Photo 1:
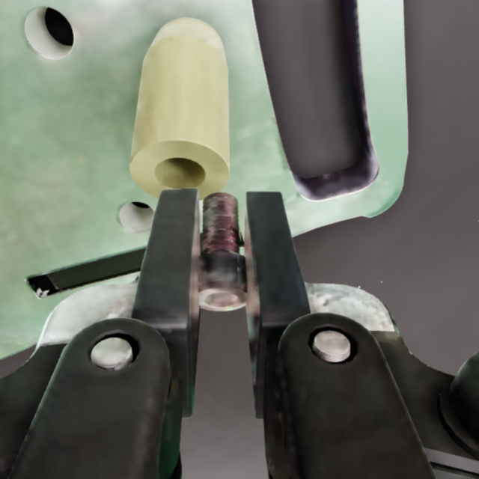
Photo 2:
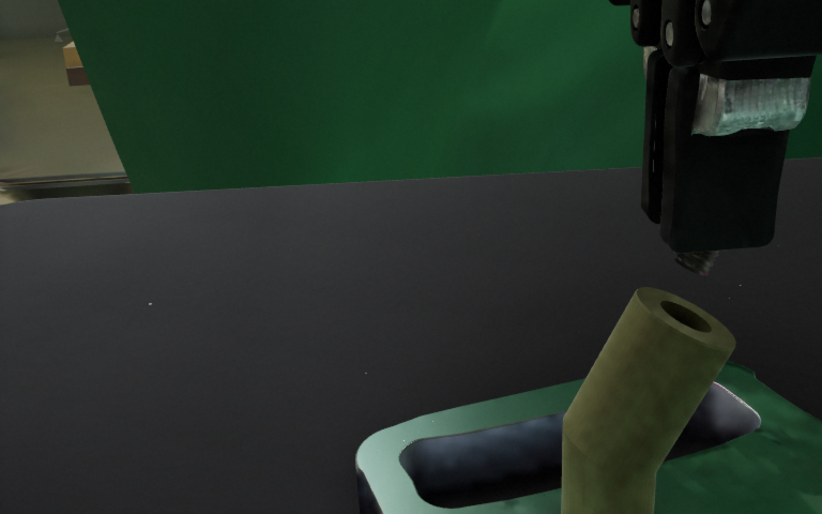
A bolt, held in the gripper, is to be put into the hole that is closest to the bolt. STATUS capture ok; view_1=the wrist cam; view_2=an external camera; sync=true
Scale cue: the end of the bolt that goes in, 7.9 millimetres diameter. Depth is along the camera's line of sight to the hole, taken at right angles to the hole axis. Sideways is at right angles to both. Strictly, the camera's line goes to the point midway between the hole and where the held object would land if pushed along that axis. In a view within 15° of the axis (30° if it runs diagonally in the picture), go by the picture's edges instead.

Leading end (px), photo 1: (220, 203)
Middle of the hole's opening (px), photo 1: (180, 174)
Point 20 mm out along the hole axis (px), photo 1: (176, 250)
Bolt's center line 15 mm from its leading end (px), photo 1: (221, 261)
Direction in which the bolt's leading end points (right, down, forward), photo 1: [-0.03, -0.85, 0.53]
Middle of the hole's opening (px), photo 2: (685, 316)
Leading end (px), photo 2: (691, 266)
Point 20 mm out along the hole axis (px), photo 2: (734, 234)
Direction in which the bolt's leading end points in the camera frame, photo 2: [-0.35, 0.86, 0.36]
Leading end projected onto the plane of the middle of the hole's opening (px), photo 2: (673, 297)
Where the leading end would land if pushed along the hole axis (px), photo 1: (220, 175)

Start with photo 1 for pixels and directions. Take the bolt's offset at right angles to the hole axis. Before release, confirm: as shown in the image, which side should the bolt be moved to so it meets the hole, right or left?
Left

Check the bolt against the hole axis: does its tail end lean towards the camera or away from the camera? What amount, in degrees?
2.3° towards

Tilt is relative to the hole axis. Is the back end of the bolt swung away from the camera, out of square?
No

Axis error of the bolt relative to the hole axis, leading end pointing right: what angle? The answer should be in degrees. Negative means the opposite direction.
-0.2
